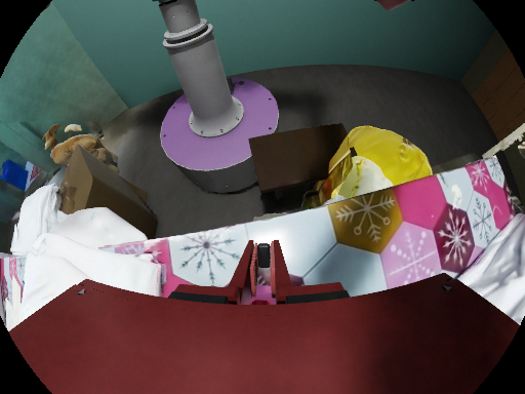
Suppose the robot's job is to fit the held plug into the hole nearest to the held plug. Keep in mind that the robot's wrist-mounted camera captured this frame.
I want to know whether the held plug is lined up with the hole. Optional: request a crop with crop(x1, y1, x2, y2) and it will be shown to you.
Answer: crop(220, 230, 330, 340)
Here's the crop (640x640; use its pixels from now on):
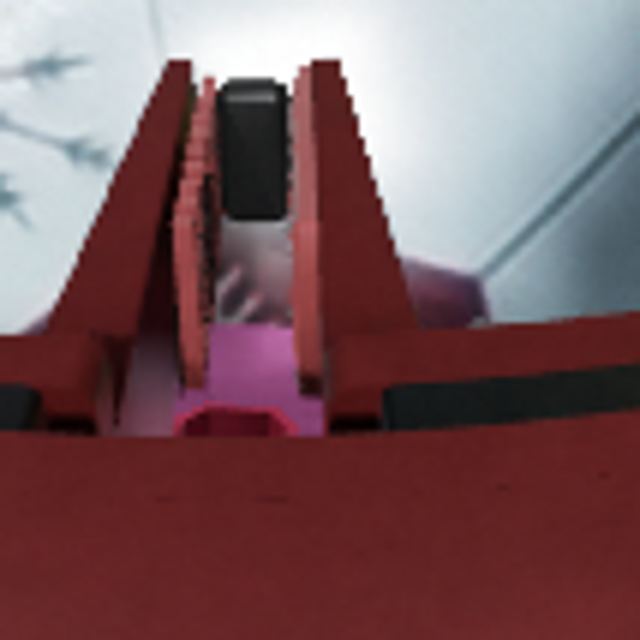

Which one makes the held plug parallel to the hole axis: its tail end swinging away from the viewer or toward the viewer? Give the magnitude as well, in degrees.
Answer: Away, 1°

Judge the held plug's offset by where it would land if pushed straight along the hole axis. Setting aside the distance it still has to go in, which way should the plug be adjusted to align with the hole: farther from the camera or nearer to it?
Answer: Nearer

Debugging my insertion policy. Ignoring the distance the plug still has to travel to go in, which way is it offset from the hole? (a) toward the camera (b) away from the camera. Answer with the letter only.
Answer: b

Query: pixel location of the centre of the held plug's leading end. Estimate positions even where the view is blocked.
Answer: (257, 218)

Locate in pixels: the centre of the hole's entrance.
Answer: (232, 430)

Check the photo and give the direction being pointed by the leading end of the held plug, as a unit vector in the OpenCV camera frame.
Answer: [0.04, 0.99, 0.11]

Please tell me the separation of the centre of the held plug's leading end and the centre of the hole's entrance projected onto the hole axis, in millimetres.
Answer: 32.5 mm

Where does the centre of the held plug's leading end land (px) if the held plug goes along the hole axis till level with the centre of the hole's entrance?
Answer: (266, 415)

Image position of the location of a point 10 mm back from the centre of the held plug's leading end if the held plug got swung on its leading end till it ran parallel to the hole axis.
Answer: (255, 150)
